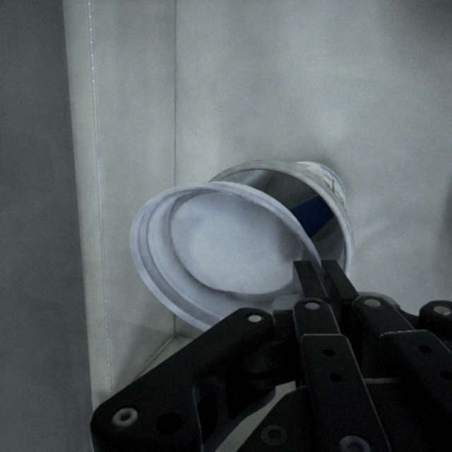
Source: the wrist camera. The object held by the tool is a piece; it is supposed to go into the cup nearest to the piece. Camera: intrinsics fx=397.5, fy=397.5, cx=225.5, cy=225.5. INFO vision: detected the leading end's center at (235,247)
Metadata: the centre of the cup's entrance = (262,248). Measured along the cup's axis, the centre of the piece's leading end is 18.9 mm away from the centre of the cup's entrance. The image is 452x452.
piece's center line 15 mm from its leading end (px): (224,267)
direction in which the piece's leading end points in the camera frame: [0.35, -0.59, 0.73]
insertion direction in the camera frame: [0.37, -0.27, 0.89]
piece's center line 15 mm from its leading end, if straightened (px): (224,257)
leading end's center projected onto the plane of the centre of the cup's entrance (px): (248,235)
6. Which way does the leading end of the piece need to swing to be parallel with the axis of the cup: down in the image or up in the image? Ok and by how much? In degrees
21° down
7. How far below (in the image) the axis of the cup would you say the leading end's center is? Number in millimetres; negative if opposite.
-6.2
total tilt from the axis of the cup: 21°
